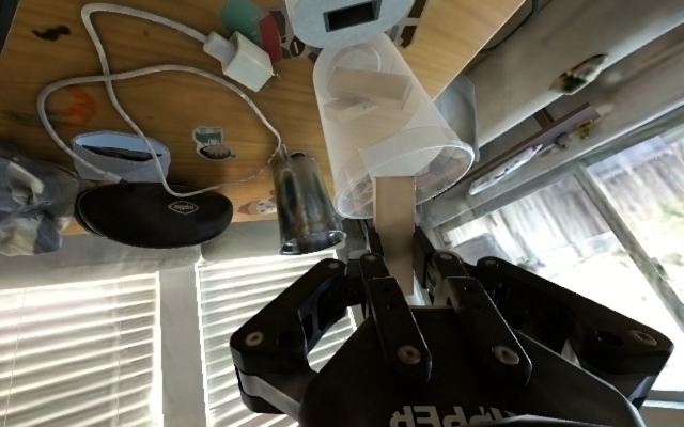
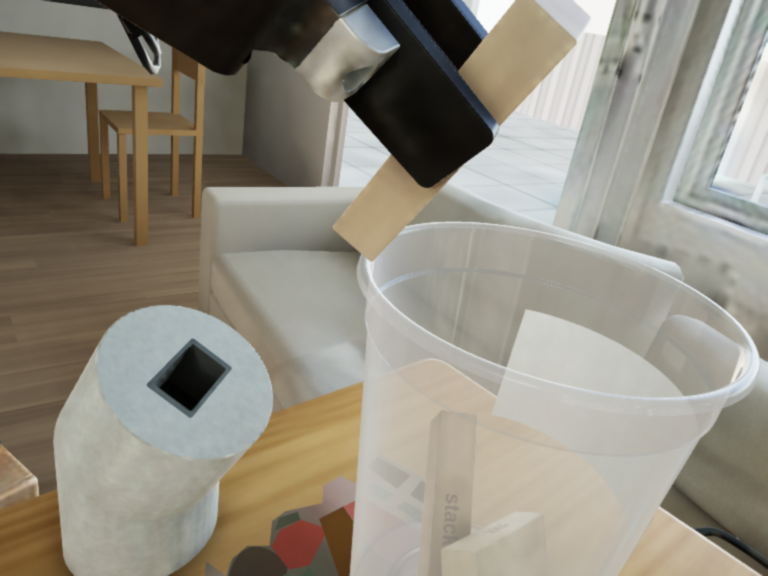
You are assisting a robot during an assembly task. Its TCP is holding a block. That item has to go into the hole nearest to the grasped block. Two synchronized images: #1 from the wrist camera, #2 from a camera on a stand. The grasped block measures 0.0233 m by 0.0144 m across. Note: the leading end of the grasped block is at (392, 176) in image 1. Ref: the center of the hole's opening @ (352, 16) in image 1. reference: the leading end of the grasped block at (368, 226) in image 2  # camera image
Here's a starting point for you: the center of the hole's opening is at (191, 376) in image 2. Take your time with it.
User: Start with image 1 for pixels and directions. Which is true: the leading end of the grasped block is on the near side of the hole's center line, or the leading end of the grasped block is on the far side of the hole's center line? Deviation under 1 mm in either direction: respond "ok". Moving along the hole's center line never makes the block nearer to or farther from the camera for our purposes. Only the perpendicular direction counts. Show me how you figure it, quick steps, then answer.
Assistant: Image 1: leading end at (392, 176), hole at (352, 16)
Image 2: leading end at (368, 226), hole at (191, 376)
Let g be the gap along the axis, d the offset away from image 1's camera, and s the offset to the right in image 1
s ≈ 6.4 mm
In image 1 it looks 81.3 mm out along the axis: 0.89 g + 0.46 d - 0.01 s = 81.3
In image 2 it looks 15.2 mm across the axis (right is positive): 1.0 d - 0.06 s = 15.2
Solving: g = 83.4 mm, d = 15.6 mm
Answer: far side
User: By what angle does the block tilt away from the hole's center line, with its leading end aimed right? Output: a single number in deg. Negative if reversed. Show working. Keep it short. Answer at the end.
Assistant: Leading end at (392, 176)
50 mm back along its center line: (393, 254)
If it were straight, that would be at (406, 254)
The difference has a component of 13.2 px left
At about 1.59 px/mm, that's 13.2 / 1.59 = 8.3 mm
Its tail end leans asin(8.3 / 50) = 10° that way, so its leading end points right
Answer: 10
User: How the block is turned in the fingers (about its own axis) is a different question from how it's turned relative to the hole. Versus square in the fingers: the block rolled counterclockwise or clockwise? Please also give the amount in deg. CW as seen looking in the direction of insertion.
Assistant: clockwise, 2°
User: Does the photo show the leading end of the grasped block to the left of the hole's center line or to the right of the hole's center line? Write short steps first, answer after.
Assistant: Leading end at (392, 176), hole at (352, 16)
Gap along the axis ≈ 83.6 mm
Pushed straight in, it lands at (366, 28)
Its miss has a component of 12.4 px right
Scale that way ≈ 1.94 px/mm
Offset = 12.4 / 1.94 = 6.4 mm
Answer: right
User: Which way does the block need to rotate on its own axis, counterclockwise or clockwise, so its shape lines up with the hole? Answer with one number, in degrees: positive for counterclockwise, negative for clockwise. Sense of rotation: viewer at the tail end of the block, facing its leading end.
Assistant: 2
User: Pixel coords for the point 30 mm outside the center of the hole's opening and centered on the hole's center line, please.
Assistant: (363, 78)
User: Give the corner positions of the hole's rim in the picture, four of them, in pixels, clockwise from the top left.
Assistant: (327, 13), (377, 0), (374, 19), (330, 30)
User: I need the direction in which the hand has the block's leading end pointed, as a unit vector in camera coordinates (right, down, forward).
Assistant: [-0.04, -0.98, -0.18]
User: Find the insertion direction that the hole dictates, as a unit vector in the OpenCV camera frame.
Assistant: [-0.20, -0.97, -0.15]
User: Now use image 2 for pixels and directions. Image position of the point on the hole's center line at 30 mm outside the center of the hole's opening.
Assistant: (230, 323)
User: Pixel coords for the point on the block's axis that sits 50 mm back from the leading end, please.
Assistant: (481, 96)
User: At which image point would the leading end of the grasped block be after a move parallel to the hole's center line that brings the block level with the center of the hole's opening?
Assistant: (237, 386)
